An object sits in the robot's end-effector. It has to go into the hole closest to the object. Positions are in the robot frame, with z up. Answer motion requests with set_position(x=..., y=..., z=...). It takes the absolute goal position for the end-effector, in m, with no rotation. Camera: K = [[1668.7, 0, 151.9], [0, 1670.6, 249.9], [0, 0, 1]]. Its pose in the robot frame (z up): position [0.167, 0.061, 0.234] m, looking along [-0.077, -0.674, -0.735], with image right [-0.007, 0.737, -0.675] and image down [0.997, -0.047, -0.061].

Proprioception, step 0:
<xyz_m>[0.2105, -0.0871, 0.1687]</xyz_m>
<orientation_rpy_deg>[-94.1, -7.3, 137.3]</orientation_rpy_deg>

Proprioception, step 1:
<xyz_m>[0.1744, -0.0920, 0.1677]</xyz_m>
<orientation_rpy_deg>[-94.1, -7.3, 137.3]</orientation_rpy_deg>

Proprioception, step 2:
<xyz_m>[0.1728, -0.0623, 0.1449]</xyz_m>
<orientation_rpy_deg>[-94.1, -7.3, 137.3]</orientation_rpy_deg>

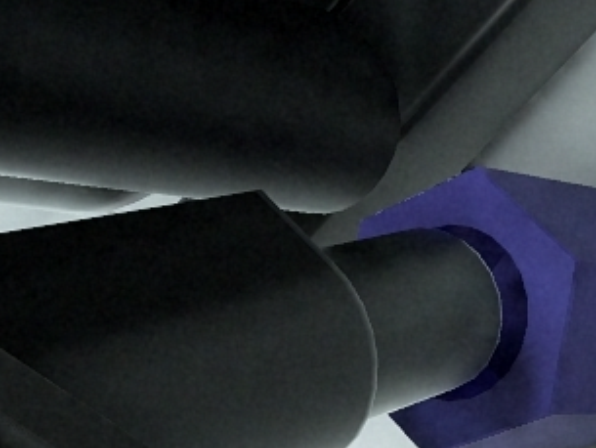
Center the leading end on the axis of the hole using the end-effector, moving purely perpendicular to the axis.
set_position(x=0.1732, y=-0.0629, z=0.1449)
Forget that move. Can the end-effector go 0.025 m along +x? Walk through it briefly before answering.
Now at [0.1728, -0.0623, 0.1449]
Move by [0.0250, 0.0000, 0.0000]
x: 0.1728 + 0.0250 = 0.1978
y: -0.0623 + 0.0000 = -0.0623
z: 0.1449 + 0.0000 = 0.1449
Answer: set_position(x=0.1978, y=-0.0623, z=0.1449)
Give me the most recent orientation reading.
[-94.1, -7.3, 137.3]
